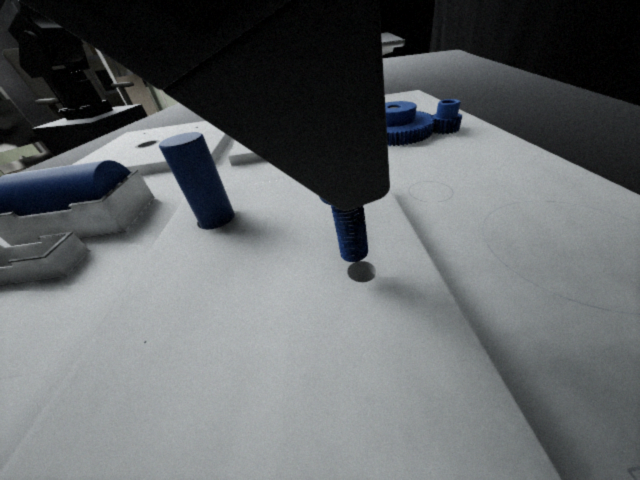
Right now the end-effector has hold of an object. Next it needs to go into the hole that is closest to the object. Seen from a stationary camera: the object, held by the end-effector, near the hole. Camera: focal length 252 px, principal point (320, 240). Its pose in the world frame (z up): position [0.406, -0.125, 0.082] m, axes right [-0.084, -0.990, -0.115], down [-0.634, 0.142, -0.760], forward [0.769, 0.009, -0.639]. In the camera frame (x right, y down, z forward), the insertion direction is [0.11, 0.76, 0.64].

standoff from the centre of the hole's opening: 9.3 mm
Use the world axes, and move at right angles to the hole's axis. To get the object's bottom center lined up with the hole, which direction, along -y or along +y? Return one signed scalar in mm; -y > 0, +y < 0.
2.3
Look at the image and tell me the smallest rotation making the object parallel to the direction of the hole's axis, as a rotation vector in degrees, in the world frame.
[4, -1, 0]
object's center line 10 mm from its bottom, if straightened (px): (353, 225)
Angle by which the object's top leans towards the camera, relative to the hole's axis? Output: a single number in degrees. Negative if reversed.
0
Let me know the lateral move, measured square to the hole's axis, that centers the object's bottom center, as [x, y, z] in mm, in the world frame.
[0.8, -2.3, 0.0]
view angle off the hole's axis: 43°
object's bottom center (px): (354, 252)
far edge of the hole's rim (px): (361, 261)
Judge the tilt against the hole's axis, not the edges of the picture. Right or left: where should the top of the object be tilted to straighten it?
right
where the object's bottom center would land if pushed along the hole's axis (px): (355, 274)
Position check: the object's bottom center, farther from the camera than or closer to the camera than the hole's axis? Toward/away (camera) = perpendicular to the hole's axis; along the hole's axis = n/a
closer
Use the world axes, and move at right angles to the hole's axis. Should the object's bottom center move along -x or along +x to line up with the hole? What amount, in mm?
0.8 mm +x
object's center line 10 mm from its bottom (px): (350, 225)
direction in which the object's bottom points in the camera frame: [0.19, 0.76, 0.62]
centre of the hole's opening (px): (361, 271)
